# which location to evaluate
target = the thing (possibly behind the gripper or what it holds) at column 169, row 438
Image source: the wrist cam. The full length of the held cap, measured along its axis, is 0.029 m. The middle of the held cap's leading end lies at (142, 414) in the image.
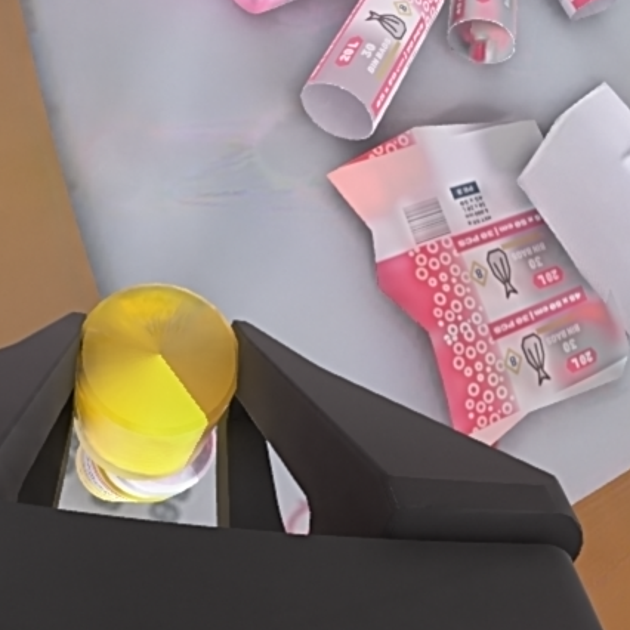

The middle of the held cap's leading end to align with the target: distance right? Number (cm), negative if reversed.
0.61
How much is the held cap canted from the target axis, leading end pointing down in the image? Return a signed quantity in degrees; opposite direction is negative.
12
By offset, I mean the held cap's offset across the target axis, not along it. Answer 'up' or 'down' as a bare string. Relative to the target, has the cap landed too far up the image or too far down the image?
up
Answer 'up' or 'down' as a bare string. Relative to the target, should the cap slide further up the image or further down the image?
down
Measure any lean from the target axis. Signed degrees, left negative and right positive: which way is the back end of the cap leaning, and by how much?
-3°
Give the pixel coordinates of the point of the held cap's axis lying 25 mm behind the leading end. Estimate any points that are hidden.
(156, 364)
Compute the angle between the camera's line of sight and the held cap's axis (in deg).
19 degrees
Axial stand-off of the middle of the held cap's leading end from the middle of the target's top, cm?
Hard to tell when looking along the axis: probably 0.10 to 1.80 cm. A look from the side would settle it.
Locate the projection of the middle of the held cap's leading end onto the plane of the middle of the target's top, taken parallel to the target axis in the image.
(138, 417)
